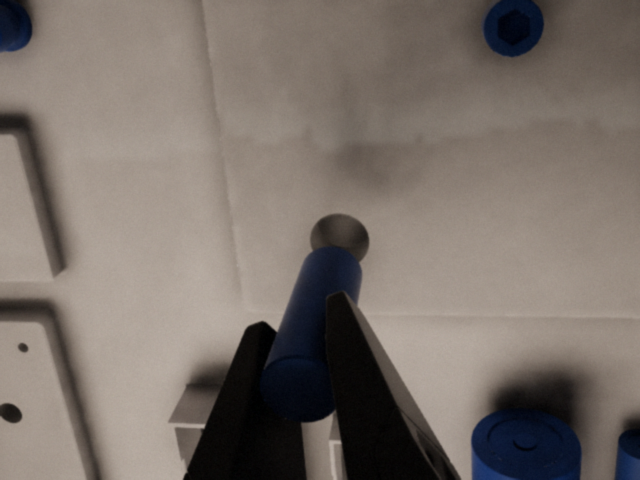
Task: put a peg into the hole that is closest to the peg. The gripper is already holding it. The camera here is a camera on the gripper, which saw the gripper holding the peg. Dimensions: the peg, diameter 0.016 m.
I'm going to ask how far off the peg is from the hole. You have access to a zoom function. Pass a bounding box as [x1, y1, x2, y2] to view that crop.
[200, 160, 520, 480]
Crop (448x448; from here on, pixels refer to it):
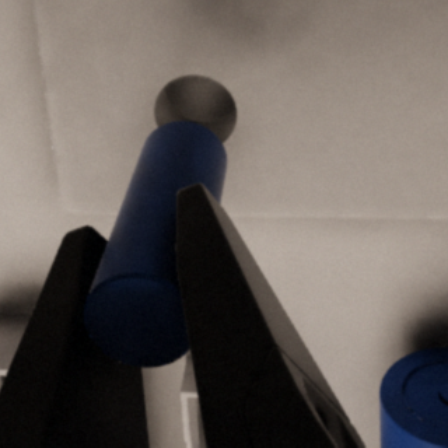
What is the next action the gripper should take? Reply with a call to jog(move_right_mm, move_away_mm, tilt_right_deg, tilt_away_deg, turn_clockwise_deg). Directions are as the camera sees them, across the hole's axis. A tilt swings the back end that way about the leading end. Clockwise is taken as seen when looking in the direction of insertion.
jog(-0.3, 0.1, 0, 0, 0)
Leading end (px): (184, 159)
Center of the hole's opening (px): (195, 113)
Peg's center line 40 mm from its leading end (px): (150, 284)
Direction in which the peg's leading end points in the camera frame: [0.14, -0.41, 0.90]
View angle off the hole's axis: 26°
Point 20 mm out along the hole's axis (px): (182, 159)
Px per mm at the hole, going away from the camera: 4.4
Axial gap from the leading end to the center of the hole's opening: 20 mm
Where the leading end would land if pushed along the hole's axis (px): (197, 113)
